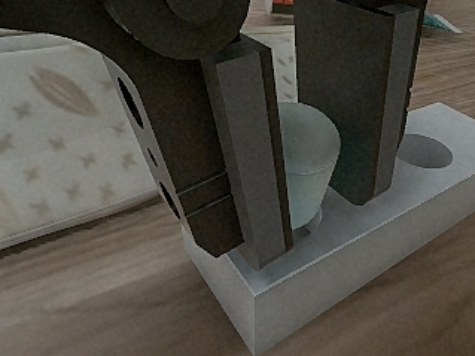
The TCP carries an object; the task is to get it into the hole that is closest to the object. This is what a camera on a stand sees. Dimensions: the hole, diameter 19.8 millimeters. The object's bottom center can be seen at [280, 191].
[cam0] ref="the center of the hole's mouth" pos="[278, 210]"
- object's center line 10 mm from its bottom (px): [287, 165]
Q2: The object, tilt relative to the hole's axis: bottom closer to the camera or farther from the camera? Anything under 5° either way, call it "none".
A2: farther
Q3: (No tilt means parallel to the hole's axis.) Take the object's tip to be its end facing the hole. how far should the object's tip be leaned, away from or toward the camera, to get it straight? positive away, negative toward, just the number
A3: -20°
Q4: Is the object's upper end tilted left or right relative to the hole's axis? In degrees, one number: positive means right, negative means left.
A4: 7
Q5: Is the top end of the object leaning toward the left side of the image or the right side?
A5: Right side
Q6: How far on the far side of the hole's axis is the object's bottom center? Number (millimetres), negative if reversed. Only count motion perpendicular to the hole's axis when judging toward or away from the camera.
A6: 0.0
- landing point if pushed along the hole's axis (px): [279, 210]
